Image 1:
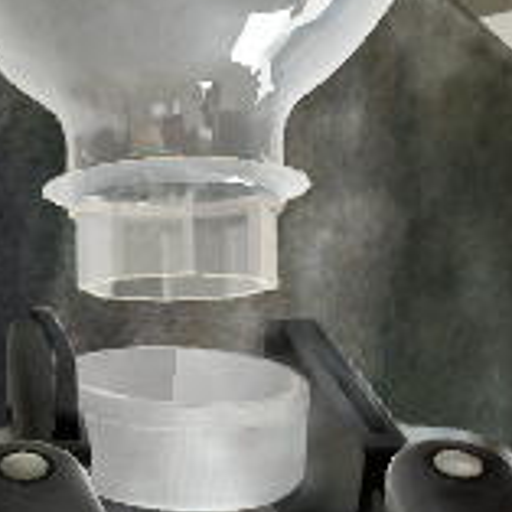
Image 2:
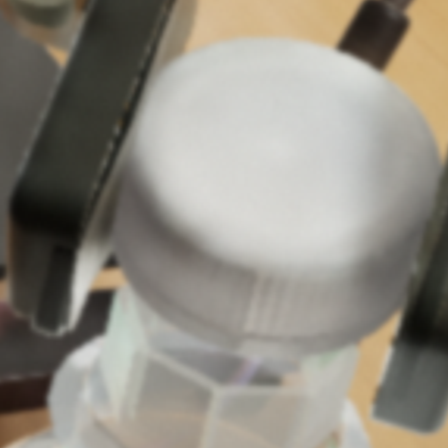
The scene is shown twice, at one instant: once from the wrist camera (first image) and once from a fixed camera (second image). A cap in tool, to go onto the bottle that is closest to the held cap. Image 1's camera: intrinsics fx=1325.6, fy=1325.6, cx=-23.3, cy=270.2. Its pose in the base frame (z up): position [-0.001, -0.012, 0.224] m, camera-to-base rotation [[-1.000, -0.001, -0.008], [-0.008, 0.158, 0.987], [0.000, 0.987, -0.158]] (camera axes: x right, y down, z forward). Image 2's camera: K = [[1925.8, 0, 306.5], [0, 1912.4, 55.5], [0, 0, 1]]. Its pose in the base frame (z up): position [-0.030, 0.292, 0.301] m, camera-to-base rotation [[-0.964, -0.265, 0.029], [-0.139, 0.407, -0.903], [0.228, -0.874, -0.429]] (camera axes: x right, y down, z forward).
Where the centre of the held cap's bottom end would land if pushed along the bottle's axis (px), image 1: (180,287)
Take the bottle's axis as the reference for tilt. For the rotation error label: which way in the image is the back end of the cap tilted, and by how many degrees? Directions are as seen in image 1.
Left, 4°
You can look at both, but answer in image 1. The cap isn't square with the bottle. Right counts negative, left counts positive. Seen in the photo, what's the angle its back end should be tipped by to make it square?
-4°
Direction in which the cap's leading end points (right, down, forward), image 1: [0.02, -0.99, -0.16]
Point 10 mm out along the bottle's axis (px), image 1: (180,373)
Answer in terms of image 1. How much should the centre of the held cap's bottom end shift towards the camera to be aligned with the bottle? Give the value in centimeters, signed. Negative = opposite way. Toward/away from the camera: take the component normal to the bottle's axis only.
-0.03
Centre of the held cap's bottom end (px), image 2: (265,231)
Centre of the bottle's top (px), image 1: (178,288)
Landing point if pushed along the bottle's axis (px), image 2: (242,321)
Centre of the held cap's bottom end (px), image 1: (183,373)
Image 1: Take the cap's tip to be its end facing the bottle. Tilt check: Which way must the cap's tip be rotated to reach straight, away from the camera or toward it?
The tip must be rotated 18° away from the camera.
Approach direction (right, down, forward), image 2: [-0.23, 0.87, 0.43]
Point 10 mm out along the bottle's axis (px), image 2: (262,233)
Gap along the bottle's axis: 1.01 cm
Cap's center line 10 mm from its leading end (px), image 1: (179,456)
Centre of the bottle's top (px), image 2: (238,322)
